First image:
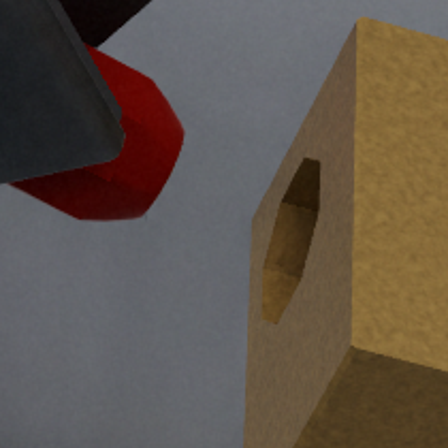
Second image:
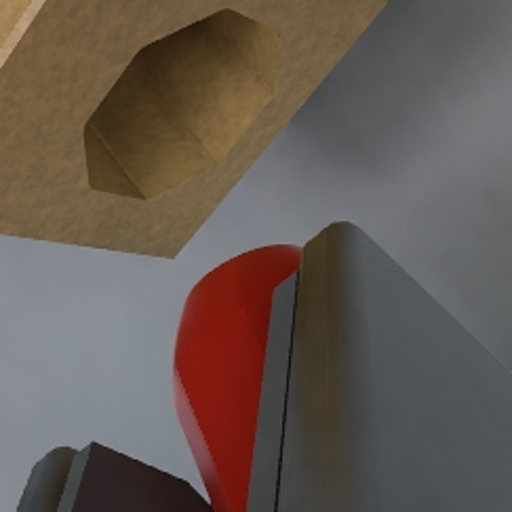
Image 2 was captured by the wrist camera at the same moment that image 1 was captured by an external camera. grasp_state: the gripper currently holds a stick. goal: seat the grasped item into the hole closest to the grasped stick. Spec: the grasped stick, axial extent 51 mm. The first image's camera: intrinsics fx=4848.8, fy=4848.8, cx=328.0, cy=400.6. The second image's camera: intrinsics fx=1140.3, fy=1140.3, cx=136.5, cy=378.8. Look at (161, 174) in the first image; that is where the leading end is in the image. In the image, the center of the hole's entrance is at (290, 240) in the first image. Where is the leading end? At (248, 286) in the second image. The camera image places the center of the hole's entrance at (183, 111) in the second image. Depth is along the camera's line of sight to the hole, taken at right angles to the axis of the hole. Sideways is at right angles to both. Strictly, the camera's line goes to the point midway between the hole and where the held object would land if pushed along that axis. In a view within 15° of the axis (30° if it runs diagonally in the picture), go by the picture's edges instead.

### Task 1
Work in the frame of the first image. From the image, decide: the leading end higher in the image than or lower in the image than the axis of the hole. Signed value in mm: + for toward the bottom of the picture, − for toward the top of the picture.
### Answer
-3
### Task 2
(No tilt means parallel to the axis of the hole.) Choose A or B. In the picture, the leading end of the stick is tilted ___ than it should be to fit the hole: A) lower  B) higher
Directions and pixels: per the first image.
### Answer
A
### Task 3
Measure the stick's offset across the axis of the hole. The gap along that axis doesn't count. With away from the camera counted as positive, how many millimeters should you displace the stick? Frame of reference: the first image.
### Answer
-4 mm
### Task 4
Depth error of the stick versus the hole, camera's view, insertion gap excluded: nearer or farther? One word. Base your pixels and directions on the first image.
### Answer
farther
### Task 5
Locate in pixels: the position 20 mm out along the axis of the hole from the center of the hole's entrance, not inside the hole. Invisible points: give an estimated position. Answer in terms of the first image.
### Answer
(115, 194)
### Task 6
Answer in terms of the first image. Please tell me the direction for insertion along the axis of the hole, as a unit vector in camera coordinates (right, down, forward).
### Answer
[0.94, 0.24, 0.25]
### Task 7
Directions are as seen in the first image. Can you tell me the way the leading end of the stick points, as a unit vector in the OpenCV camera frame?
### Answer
[0.87, 0.44, 0.23]
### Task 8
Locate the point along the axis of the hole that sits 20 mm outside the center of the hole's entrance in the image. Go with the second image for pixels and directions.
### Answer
(327, 286)
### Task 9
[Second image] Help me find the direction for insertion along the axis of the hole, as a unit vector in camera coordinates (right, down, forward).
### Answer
[-0.52, -0.75, 0.42]
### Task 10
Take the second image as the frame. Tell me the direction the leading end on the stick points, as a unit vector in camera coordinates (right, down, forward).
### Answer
[-0.32, -0.84, 0.44]
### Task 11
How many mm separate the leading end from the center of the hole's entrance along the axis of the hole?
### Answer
15 mm
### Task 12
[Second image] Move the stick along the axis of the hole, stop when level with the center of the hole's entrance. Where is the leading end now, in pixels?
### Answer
(149, 160)
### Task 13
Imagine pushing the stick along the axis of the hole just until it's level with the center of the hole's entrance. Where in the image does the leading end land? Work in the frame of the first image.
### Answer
(289, 208)
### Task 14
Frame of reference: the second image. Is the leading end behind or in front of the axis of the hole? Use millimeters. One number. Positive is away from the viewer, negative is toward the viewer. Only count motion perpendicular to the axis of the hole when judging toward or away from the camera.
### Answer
2
